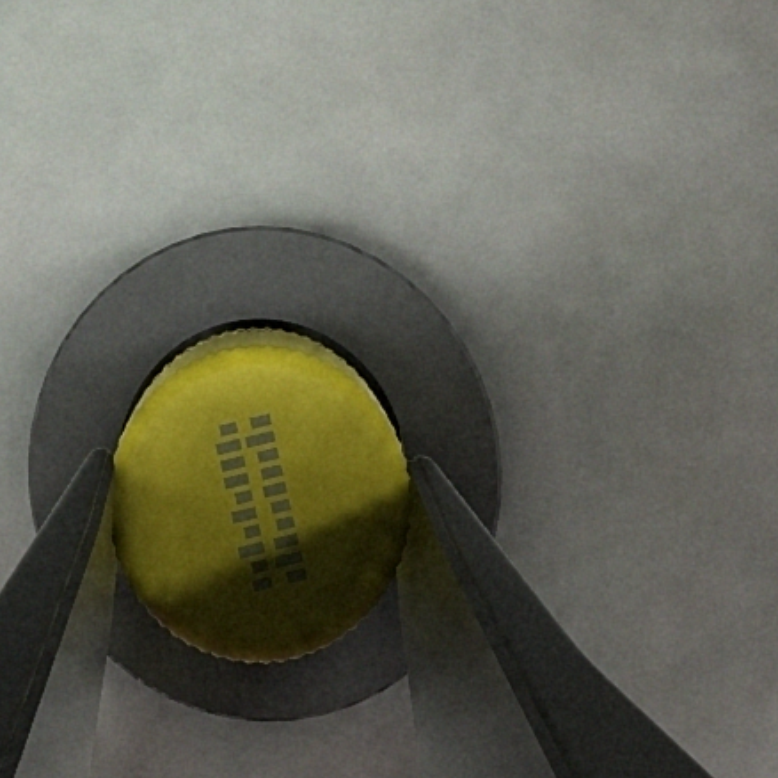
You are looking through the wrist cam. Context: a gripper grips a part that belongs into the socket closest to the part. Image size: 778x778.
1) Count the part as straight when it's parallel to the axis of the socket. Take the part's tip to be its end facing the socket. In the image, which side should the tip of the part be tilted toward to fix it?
Right
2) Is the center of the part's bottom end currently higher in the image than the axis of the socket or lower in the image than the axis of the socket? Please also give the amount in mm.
1 mm higher
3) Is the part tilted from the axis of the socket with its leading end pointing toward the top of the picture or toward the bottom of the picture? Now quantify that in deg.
0.3° up
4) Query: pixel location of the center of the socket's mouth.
(260, 466)
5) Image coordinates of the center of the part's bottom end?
(258, 464)
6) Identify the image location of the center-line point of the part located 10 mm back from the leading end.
(258, 483)
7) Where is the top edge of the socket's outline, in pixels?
(260, 318)
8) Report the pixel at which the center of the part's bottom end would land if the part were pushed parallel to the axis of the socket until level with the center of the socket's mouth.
(259, 461)
